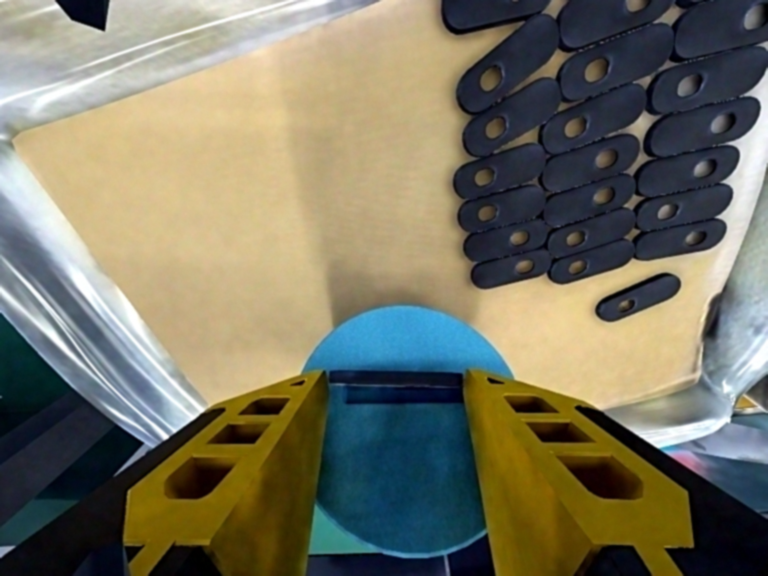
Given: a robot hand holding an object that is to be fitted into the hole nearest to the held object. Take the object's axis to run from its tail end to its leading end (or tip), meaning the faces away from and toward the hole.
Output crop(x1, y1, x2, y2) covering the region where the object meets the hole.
crop(280, 240, 550, 510)
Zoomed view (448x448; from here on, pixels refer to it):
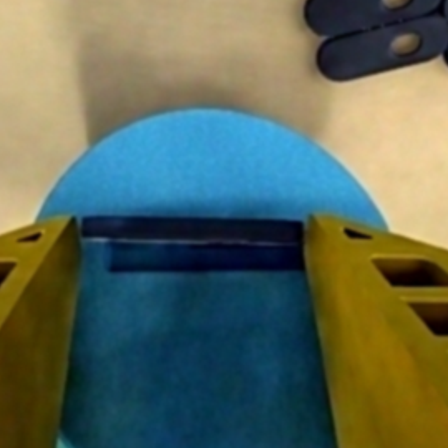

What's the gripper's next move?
Tilt the object's tail end 21° further from the camera, pivoting on its leading end. Move the object 5 mm to the right. Then push it straight in.

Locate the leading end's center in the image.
[190, 233]

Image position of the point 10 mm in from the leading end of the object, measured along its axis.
[191, 231]

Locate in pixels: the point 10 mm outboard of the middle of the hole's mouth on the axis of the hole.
[210, 234]

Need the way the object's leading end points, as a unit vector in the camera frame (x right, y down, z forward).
[0.03, 0.39, 0.92]

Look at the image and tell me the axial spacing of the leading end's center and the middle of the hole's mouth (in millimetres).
10

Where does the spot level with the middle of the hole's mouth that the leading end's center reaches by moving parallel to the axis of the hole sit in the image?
[190, 249]
